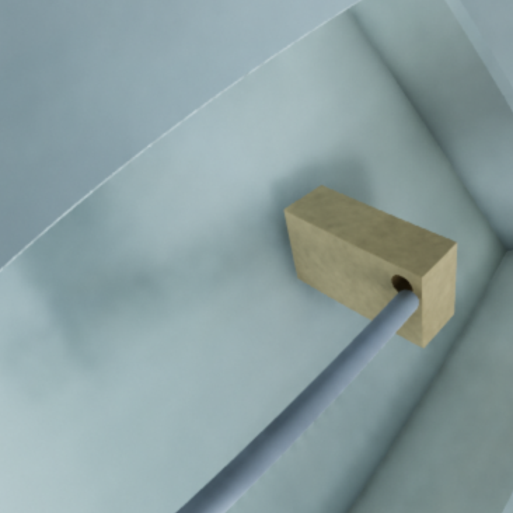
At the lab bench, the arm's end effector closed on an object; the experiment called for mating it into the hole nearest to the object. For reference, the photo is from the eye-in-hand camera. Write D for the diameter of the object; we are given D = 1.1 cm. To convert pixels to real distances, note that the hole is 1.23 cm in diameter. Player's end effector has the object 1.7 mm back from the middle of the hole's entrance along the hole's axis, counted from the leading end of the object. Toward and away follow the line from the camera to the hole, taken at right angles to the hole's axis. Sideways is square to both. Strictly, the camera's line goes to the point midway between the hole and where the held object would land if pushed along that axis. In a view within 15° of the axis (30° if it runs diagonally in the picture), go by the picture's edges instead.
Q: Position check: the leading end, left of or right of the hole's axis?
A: Right
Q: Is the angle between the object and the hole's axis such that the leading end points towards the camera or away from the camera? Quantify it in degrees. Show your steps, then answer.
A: If it were straight, the object would be seen about 56° from end-on
It's seen about 51° from end-on
Its rear end leans 56 - 51 = 5° towards the camera, so its leading end points away from the camera
So: Away, 5°
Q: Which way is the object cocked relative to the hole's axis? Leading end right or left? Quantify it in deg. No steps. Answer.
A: Left, 2°
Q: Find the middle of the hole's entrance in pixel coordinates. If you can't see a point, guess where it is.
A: (402,285)
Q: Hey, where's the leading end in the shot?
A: (410,297)
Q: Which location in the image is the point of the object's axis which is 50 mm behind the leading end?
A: (345,367)
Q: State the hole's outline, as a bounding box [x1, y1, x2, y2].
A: [391, 274, 412, 296]
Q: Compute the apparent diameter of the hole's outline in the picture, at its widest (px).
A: 27 px
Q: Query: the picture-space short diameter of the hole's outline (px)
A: 15 px
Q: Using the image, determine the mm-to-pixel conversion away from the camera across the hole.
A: 1.2
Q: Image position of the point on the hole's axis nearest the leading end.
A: (399,287)
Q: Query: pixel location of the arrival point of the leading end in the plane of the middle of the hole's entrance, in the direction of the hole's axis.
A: (412,295)
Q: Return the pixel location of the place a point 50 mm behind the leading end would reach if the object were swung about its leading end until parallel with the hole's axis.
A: (338,367)
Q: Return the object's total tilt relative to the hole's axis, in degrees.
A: 5°
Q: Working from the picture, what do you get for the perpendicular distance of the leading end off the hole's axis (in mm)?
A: 6.6 mm
